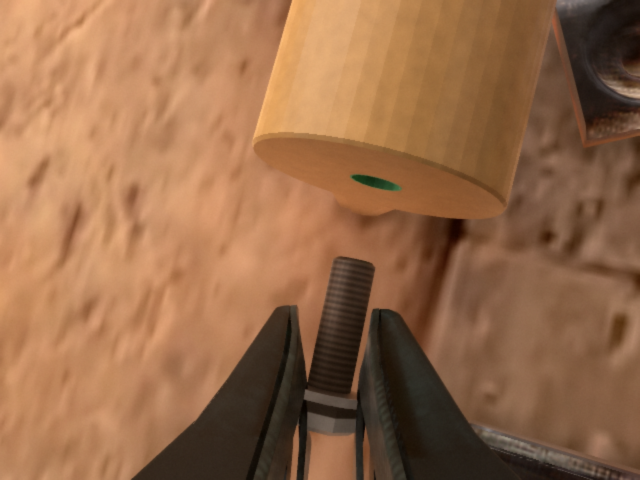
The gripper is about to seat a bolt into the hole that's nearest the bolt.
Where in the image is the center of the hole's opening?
(375, 182)

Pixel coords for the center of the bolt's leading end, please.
(354, 259)

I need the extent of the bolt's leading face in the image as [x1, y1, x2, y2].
[333, 255, 376, 264]

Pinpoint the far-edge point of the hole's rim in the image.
(374, 187)

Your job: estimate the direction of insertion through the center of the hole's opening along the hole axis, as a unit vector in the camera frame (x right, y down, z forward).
[0.26, -0.96, 0.10]

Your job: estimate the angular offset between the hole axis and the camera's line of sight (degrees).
78

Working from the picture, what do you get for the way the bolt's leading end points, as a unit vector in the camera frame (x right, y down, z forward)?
[0.20, -0.97, 0.10]

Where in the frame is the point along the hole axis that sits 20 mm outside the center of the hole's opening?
(344, 302)

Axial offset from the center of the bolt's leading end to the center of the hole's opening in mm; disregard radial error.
13.1 mm

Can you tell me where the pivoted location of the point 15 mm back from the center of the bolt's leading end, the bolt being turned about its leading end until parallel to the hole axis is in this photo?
(330, 353)

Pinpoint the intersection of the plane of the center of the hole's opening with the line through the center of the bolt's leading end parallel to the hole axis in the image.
(375, 180)

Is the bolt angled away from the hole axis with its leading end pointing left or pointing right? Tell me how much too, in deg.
3° left

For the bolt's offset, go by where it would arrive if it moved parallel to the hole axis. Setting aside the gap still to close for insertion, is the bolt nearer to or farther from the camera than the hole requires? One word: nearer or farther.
nearer
